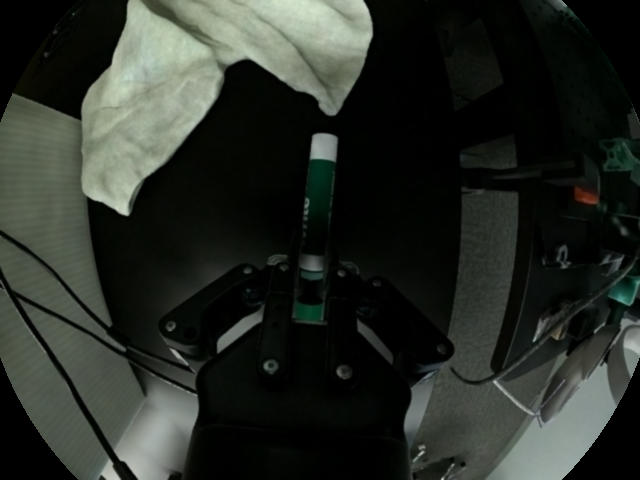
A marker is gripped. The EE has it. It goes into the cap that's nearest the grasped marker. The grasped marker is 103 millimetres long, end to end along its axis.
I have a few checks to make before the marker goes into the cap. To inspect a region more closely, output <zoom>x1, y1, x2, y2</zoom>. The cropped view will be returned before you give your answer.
<zoom>230, 180, 370, 320</zoom>
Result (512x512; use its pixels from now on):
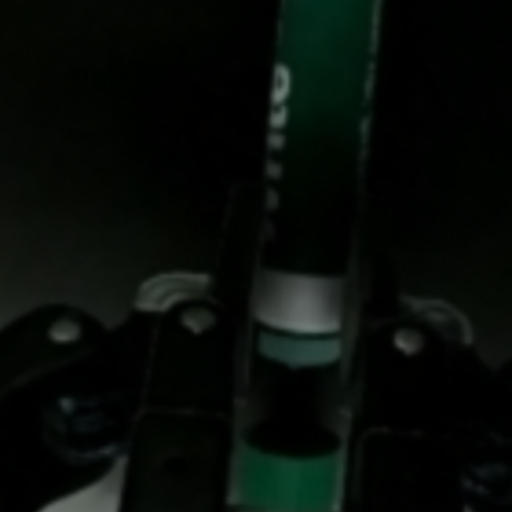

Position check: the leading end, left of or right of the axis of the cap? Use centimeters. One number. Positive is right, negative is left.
-0.03

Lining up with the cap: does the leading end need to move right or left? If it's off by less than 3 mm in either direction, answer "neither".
neither
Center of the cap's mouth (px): (292, 438)
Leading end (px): (296, 369)
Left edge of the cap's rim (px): (249, 435)
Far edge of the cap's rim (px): (293, 423)
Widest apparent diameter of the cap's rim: 84 px
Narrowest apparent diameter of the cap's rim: 32 px
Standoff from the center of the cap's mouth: 1.54 cm
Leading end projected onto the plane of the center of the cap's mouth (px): (290, 440)
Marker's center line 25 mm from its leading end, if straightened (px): (306, 245)
